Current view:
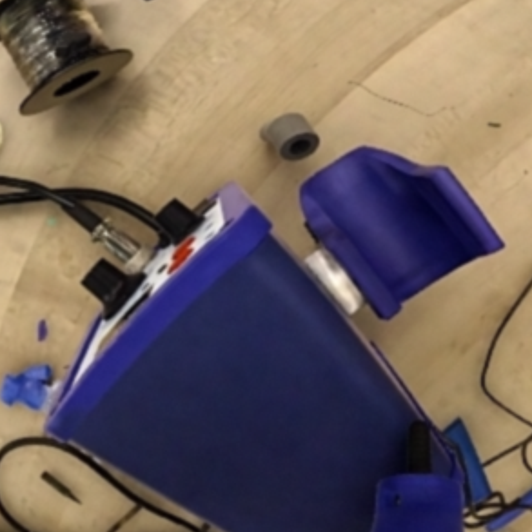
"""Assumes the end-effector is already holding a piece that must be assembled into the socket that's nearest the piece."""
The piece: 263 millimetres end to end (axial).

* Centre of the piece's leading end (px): (419, 422)
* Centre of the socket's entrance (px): (300, 147)
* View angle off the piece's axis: 69°
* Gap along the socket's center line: 133.1 mm
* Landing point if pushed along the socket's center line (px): (286, 160)
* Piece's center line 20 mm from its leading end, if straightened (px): (440, 471)
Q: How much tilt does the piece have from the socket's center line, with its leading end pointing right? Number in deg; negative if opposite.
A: 21
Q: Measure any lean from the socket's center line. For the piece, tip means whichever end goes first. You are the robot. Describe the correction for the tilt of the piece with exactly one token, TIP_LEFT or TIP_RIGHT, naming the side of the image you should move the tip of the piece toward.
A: TIP_LEFT
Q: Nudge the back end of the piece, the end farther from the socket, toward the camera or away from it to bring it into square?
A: Away from it
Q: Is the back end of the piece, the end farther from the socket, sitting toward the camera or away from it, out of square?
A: Toward the camera
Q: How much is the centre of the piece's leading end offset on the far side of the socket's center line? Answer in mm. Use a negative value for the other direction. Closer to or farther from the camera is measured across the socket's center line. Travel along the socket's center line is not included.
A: 4.4
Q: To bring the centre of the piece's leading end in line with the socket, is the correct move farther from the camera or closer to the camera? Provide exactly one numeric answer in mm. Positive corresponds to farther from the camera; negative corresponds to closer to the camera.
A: -4.4
